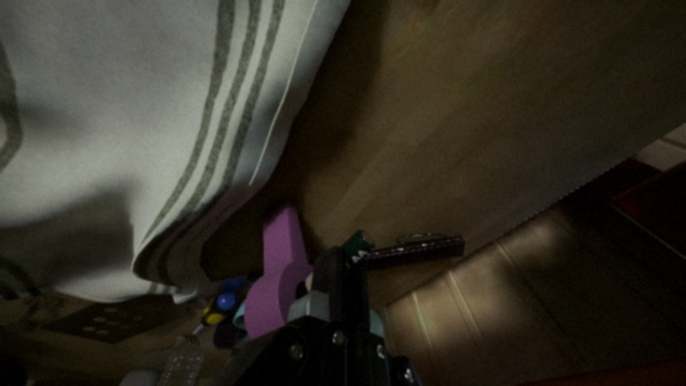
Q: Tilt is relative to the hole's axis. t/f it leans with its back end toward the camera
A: true

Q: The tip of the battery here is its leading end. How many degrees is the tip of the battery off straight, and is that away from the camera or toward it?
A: 4°, away from the camera

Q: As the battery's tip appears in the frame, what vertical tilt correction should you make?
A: Tip tilted up

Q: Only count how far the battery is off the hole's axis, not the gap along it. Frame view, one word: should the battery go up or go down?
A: down

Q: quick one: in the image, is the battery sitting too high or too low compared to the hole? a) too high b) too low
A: a
